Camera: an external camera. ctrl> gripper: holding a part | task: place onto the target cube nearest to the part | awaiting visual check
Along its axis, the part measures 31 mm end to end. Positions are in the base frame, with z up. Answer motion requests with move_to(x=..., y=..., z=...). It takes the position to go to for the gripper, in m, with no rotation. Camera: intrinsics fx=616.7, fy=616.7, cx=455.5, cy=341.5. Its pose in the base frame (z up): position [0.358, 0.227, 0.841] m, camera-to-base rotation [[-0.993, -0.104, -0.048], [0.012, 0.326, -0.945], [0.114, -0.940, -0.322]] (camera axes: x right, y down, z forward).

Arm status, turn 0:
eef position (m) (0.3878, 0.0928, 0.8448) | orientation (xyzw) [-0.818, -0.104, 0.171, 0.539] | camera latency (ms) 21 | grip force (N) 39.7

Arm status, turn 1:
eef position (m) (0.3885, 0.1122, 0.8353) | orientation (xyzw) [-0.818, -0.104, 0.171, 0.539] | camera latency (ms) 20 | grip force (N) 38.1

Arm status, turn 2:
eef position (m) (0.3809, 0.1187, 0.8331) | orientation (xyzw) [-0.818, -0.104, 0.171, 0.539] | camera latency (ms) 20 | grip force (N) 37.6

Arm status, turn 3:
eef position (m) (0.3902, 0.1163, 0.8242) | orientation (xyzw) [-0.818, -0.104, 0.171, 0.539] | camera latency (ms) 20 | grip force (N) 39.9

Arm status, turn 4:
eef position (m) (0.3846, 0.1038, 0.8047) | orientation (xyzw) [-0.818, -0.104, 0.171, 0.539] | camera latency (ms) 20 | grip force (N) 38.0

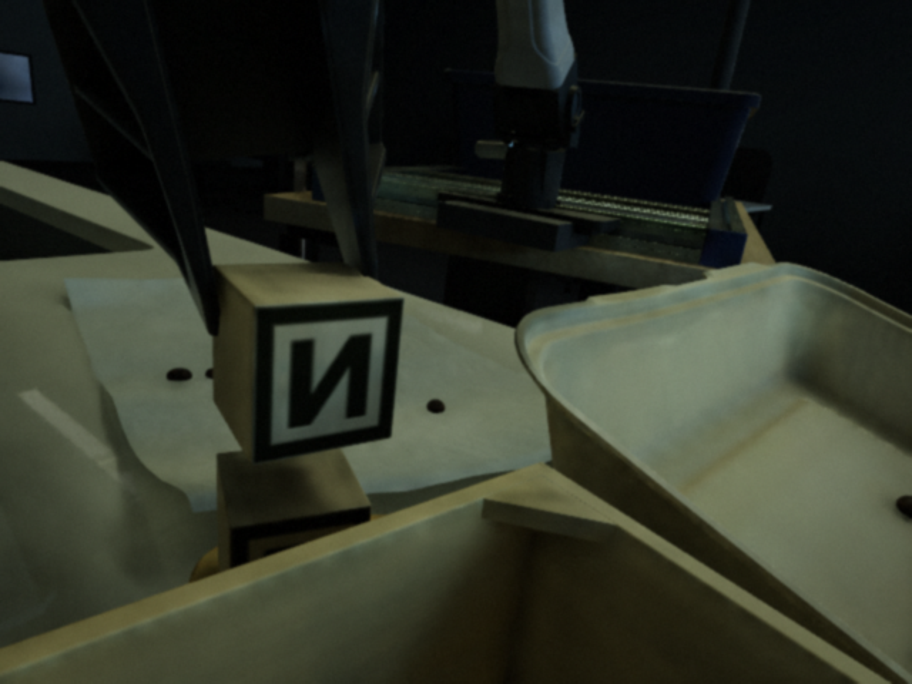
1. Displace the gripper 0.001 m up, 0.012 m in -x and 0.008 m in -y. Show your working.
Now at (0.3846, 0.1038, 0.8047)
Move by (-0.0120, -0.0080, 0.0010)
x: 0.3846 - 0.0120 = 0.3726
y: 0.1038 - 0.0080 = 0.0958
z: 0.8047 + 0.0010 = 0.8057
=> move_to(x=0.3726, y=0.0958, z=0.8057)
